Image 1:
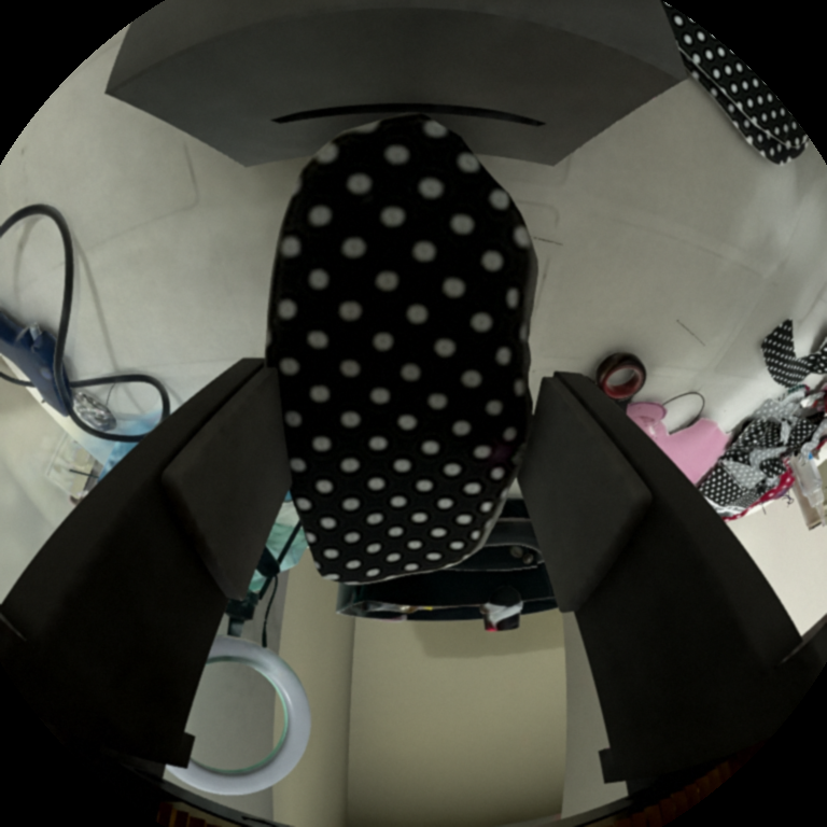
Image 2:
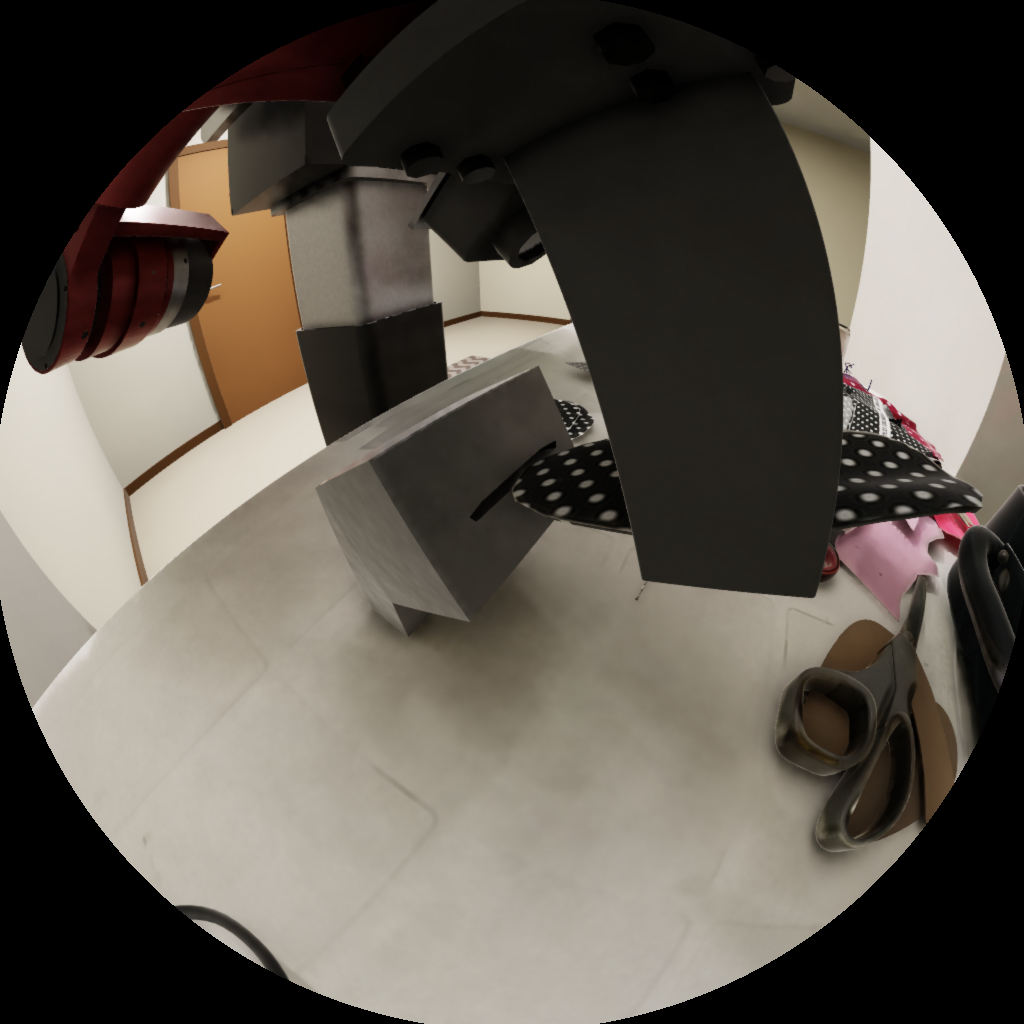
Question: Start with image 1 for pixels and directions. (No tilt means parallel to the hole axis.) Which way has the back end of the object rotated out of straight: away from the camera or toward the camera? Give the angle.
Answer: Away from the camera, 7°
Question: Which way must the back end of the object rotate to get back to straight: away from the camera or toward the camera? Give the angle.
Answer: Toward the camera, 7°
